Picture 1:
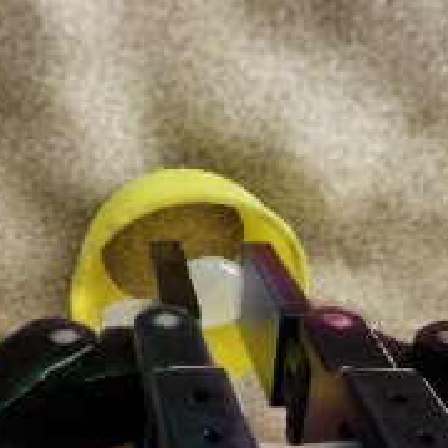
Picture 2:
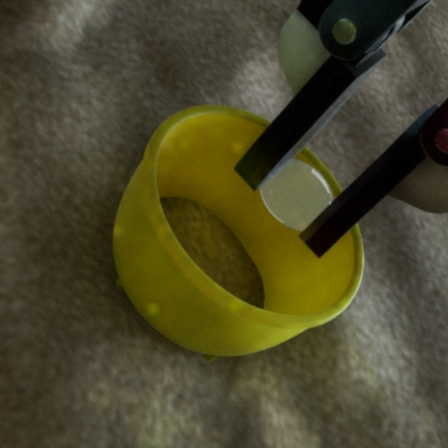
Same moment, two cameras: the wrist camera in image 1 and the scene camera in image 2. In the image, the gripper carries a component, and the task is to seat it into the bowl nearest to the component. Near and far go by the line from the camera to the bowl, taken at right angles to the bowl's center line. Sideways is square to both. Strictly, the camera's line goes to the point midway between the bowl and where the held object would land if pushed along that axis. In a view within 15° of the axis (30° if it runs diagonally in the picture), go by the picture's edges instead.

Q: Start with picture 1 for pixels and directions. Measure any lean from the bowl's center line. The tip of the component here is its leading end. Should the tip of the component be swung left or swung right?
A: It should be swung left.
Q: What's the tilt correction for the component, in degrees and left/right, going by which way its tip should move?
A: 2° left
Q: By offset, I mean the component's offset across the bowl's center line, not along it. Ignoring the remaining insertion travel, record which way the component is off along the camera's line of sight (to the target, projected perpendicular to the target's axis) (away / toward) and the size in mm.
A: Toward, 5.0 mm
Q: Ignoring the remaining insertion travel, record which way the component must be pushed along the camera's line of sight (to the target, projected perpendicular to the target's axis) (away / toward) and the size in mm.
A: Away, 5.0 mm
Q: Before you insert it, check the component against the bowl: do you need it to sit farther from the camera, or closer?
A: Farther
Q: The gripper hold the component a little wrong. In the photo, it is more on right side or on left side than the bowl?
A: Right side
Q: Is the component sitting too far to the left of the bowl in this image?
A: No
